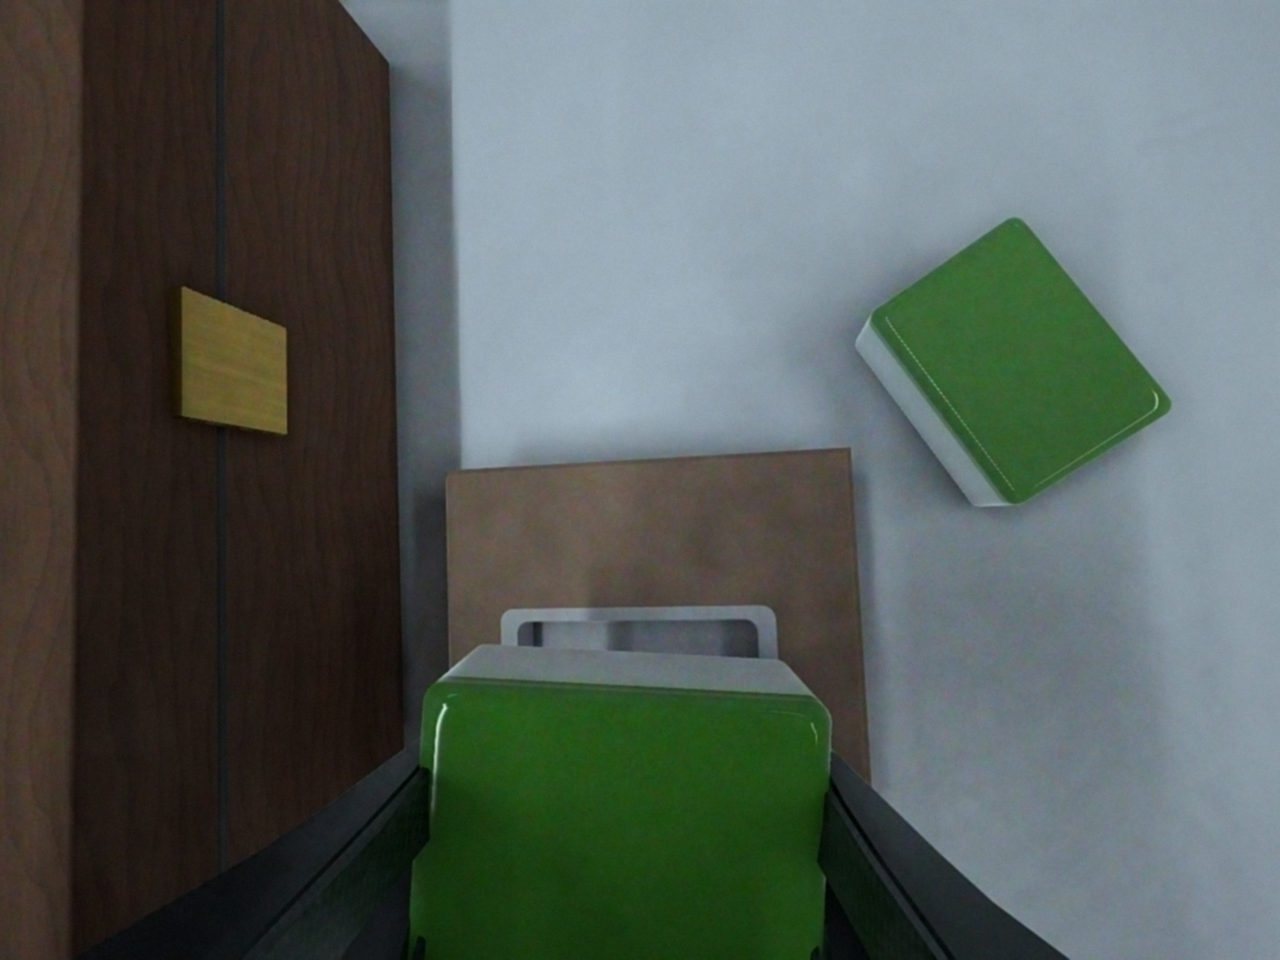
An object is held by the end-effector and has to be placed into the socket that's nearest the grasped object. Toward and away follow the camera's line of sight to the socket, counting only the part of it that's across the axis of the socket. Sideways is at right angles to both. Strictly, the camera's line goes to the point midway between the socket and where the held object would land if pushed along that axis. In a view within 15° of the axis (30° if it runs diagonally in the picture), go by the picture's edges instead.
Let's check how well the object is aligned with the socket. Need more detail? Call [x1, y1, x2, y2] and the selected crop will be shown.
[350, 460, 850, 960]
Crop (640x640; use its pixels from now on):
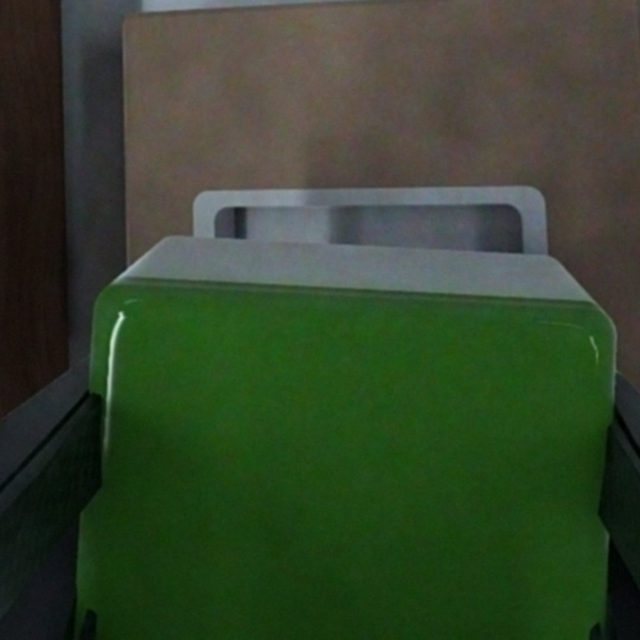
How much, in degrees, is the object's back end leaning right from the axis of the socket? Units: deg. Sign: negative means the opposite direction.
9.3
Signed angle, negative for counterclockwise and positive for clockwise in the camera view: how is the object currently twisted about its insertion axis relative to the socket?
5.3°
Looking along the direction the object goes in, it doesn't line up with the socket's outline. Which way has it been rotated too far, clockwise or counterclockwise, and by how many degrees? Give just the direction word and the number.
clockwise 5.3
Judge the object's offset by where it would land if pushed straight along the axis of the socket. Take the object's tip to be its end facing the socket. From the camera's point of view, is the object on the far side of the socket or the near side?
The near side
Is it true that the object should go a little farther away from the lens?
Yes
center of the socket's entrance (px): [366, 321]
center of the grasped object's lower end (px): [352, 388]
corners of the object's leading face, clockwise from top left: [161, 232], [559, 253], [546, 546], [143, 524]
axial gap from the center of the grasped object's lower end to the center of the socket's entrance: 32.9 mm
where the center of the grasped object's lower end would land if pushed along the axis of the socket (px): [392, 313]
